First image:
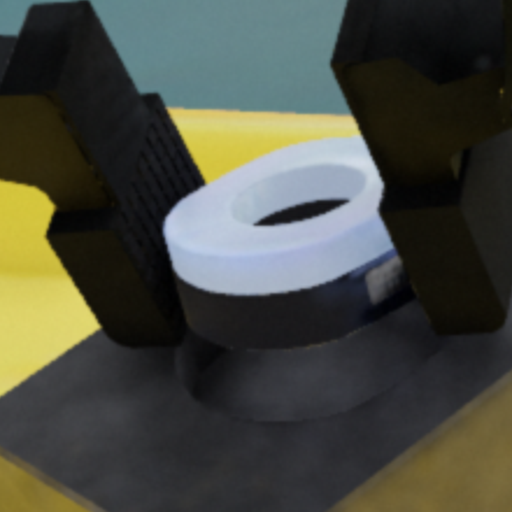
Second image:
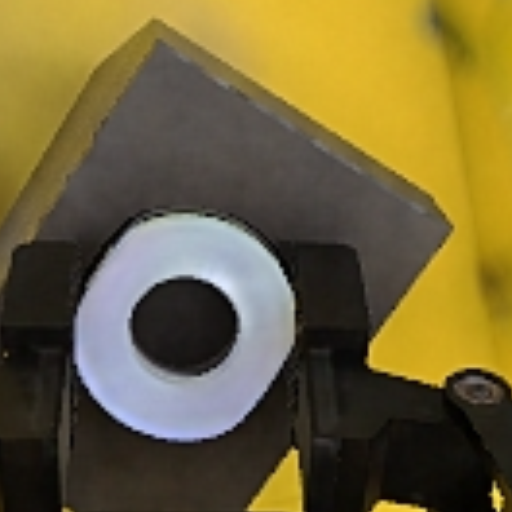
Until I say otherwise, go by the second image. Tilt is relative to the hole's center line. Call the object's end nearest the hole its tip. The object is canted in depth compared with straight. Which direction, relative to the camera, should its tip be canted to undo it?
Toward the camera
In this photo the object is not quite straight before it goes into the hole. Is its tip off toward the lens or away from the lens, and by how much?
Away from the lens, 8°
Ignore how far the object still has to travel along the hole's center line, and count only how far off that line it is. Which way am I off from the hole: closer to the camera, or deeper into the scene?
Closer to the camera.
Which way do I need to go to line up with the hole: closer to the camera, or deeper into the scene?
Deeper into the scene.
